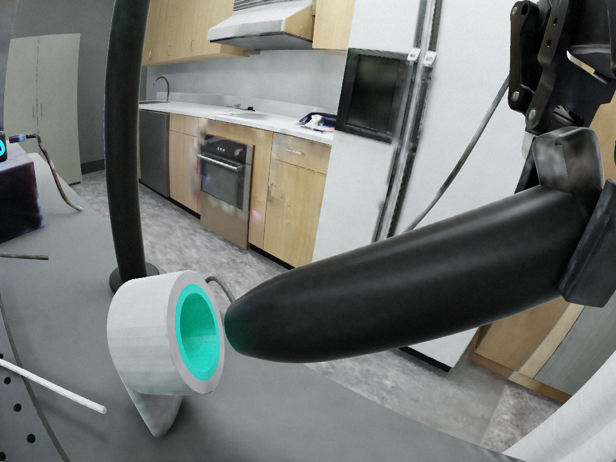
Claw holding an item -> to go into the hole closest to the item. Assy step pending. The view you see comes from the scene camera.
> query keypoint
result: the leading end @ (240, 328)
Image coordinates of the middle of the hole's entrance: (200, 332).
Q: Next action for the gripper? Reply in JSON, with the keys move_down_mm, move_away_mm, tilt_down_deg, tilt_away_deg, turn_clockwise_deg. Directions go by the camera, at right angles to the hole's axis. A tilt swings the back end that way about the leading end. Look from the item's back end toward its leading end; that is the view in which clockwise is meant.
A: {"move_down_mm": -0.3, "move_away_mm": 0.3, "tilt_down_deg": 2, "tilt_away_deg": 20, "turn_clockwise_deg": 0}
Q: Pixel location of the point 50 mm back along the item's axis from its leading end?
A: (344, 306)
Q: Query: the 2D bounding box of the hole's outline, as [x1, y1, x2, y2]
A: [180, 292, 216, 371]
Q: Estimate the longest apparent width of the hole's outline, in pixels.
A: 80 px
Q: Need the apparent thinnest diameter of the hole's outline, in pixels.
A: 35 px
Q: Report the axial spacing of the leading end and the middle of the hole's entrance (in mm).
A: 20.7 mm
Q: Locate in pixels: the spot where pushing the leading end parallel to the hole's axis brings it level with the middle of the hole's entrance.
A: (200, 332)
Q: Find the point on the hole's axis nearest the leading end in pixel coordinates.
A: (241, 327)
